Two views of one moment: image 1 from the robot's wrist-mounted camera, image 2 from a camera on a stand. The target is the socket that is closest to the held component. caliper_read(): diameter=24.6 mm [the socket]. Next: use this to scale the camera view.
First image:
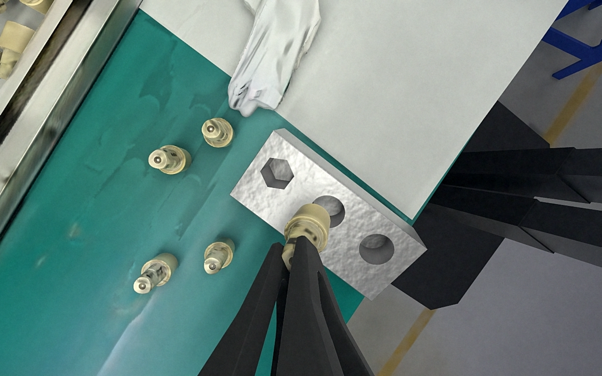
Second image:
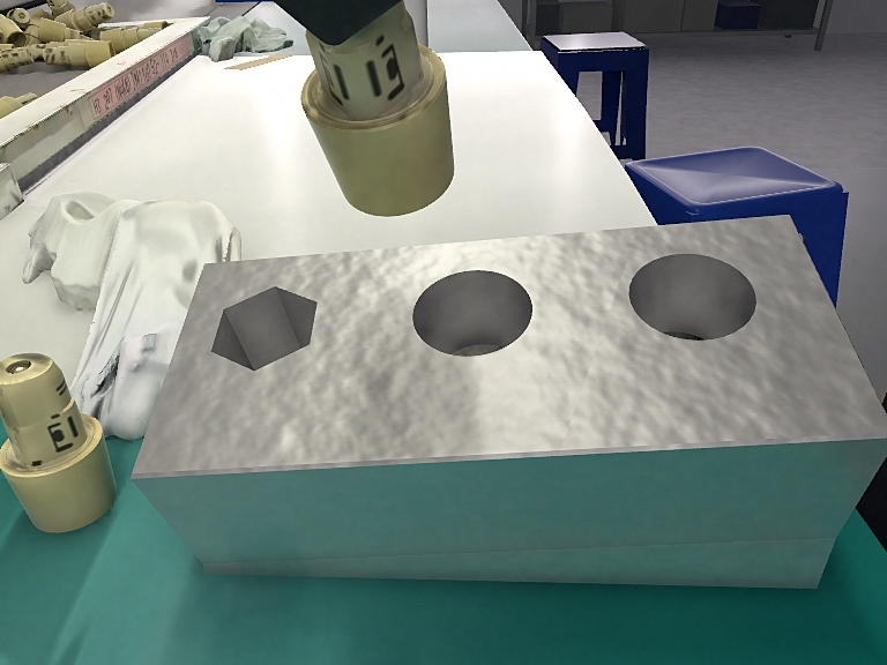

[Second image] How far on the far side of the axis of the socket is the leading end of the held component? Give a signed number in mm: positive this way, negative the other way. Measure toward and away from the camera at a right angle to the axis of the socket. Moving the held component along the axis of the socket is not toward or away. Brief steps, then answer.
The second image: leading end at [397, 176], socket at [472, 311]
The first image: leading end at [313, 219], socket at [327, 212]
Let g be the gap along the axis, d the offset away from the second image's camera, and s the offset to the right in the second image
s ≈ -9.5 mm
In the second image it looks 25.0 mm out along the axis: 0.69 g + 0.72 d + 0.03 s = 25.0
In the first image it looks 5.1 mm out along the axis: 0.35 g - 0.86 d + 0.37 s = 5.1
Solving: g = 33.1 mm, d = 3.4 mm
Final answer: +3.4
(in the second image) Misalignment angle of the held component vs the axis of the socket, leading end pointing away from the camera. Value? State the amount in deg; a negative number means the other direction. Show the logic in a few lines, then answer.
If it were straight, the held component would be seen about 55° from end-on
It's seen about 48° from end-on
Its tail end leans 55 - 48 = 7° nearer to the camera, so its leading end points further from the camera
Final answer: +7
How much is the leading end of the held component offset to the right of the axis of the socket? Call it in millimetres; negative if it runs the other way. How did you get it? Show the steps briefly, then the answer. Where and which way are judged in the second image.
Leading end at [397, 176], socket at [472, 311]
Gap along the axis ≈ 32.9 mm
Pushed straight in, it lands at [424, 307]
Its miss has a component of 46.3 px to the left
Scale that way ≈ 4.85 px/mm
Offset = 46.3 / 4.85 = 9.5 mm
Final answer: -9.5
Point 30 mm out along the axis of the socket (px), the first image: [324, 230]
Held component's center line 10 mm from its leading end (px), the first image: [309, 227]
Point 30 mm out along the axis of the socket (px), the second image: [456, 192]
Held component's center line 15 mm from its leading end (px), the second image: [378, 106]
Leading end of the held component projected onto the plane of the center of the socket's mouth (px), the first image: [317, 201]
